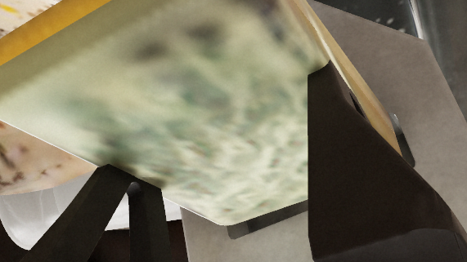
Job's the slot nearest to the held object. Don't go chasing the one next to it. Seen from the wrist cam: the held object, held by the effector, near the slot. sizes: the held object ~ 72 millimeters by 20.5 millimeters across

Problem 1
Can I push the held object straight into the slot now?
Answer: No. Roll the held object 4 degrees anticlockwise, as seen from its back end. Then push it straight in.
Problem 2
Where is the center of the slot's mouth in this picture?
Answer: (308, 178)
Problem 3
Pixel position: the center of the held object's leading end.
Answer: (304, 175)
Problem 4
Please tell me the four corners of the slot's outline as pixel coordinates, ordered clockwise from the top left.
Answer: (218, 187), (393, 110), (417, 167), (229, 241)
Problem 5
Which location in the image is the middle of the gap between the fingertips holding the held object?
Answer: (224, 106)
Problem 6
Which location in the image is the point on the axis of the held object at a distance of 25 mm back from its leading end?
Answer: (273, 151)
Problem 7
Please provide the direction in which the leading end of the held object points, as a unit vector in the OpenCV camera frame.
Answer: [0.52, 0.37, 0.77]
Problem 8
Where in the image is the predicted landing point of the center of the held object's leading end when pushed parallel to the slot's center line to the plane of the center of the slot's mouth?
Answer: (309, 179)
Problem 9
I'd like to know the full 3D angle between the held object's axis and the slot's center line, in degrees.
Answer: 1
